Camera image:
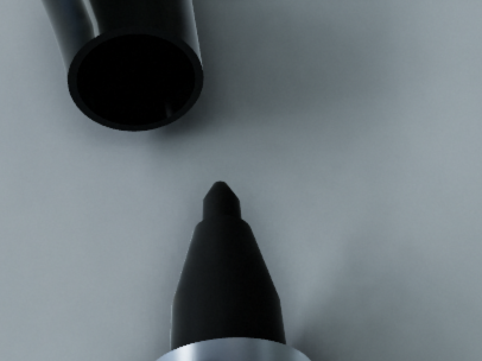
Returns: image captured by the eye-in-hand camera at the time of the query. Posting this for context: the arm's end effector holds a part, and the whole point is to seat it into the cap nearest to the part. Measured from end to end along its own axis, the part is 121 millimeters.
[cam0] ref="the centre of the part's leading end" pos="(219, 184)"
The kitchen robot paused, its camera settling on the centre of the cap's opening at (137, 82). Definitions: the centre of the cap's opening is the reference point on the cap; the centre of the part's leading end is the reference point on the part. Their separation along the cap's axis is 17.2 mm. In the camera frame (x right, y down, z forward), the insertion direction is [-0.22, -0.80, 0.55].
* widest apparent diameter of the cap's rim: 119 px
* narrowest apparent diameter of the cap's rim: 91 px
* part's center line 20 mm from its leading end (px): (228, 345)
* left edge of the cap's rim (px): (78, 91)
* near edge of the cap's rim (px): (125, 34)
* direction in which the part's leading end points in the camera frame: [-0.10, -0.82, 0.57]
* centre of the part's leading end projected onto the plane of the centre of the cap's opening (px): (195, 77)
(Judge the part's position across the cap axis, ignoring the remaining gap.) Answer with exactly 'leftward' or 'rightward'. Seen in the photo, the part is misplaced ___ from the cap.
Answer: rightward
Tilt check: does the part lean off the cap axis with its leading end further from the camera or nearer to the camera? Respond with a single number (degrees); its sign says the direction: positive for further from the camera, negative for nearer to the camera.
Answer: 0
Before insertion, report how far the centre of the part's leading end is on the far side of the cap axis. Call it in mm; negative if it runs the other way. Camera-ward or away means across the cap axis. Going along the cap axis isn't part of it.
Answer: 0.7
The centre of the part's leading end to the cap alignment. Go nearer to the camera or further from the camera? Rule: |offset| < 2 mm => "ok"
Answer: ok
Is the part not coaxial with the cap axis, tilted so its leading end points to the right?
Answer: yes
